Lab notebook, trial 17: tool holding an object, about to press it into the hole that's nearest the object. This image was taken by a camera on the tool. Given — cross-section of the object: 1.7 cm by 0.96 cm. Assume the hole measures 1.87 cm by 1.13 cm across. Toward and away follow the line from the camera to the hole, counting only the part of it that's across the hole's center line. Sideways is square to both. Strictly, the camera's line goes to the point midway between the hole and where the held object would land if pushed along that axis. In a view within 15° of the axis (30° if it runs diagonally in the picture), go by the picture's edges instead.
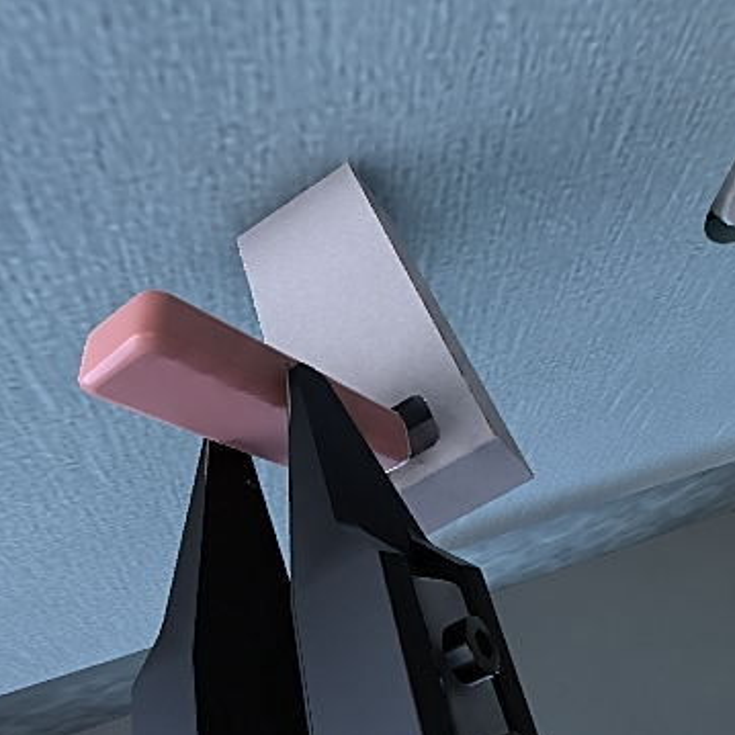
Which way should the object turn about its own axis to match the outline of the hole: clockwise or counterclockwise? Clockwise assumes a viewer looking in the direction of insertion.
counterclockwise
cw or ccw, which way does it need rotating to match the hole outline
ccw
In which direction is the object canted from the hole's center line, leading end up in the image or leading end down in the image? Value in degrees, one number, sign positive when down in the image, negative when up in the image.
-8
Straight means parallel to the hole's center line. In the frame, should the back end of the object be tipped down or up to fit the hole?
up
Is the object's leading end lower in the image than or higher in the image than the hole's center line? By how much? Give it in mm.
lower, 3.8 mm
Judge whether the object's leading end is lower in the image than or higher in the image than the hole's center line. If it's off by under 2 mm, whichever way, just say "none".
lower
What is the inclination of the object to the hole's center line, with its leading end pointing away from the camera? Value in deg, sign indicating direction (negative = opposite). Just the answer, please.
-9
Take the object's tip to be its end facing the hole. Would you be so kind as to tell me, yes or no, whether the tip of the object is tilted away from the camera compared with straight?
No
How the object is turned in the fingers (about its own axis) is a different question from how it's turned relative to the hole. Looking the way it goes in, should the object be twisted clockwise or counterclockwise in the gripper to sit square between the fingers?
It should be twisted counterclockwise in the gripper.
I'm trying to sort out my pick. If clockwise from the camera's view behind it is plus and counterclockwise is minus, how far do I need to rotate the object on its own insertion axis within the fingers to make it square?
-7°
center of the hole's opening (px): (390, 438)
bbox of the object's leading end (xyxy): [345, 417, 416, 493]
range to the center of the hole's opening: 12.3 cm
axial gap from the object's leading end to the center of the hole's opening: 1.4 mm
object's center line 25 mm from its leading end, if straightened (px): (309, 406)
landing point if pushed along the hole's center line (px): (382, 457)
